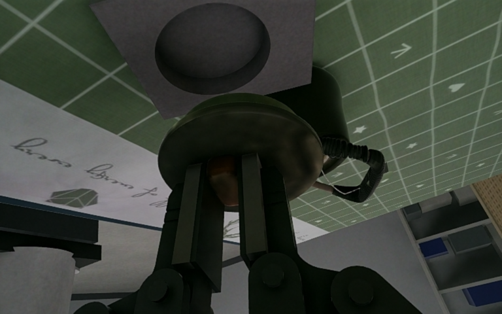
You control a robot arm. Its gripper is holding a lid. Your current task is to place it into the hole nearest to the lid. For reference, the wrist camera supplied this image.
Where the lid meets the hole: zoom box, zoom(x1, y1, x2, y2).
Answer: zoom(60, 0, 370, 310)
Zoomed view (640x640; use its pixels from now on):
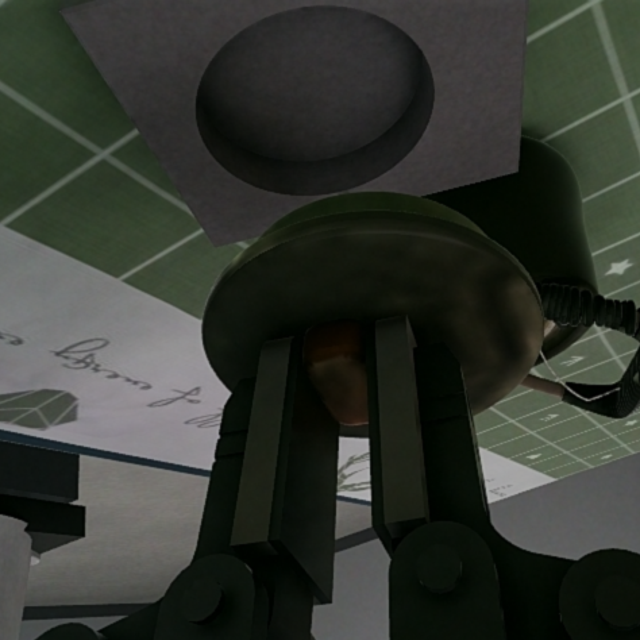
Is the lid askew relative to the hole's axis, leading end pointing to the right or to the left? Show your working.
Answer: Leading end at (373, 294)
10 mm back along its center line: (374, 334)
If it were straight, that would be at (384, 339)
The difference has a component of 8.4 px to the left
At about 5.55 px/mm, that's 8.4 / 5.55 = 1.5 mm
Its rear end leans asin(1.5 / 10) = 9° that way, so its leading end points to the right
=> right
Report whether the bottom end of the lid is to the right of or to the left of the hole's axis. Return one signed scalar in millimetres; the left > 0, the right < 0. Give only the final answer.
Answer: -3.1
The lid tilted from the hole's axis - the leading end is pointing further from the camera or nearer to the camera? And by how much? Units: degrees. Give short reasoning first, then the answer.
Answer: If it were straight, the lid would be seen about 59° from end-on
It's seen about 47° from end-on
Its rear end leans 59 - 47 = 12° nearer to the camera, so its leading end points further from the camera
=> further, 12°
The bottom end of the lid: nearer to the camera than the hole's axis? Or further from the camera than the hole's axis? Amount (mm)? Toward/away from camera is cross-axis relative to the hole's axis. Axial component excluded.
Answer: nearer, 13.5 mm
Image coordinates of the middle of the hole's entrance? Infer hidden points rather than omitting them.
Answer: (319, 115)
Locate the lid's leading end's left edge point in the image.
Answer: (246, 307)
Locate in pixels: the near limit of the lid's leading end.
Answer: (357, 190)
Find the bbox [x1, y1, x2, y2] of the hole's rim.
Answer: [195, 5, 434, 195]
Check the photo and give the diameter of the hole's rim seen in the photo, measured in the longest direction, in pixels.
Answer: 240 px
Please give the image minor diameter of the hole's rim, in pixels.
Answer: 188 px
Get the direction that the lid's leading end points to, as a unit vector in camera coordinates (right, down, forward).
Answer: [-0.04, -0.76, 0.65]
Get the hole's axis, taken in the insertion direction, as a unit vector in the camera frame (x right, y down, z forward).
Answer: [-0.21, -0.85, 0.48]
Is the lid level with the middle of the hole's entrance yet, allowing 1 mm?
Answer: no
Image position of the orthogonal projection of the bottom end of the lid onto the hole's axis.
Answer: (365, 330)
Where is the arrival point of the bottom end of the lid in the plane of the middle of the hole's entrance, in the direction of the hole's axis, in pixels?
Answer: (321, 69)
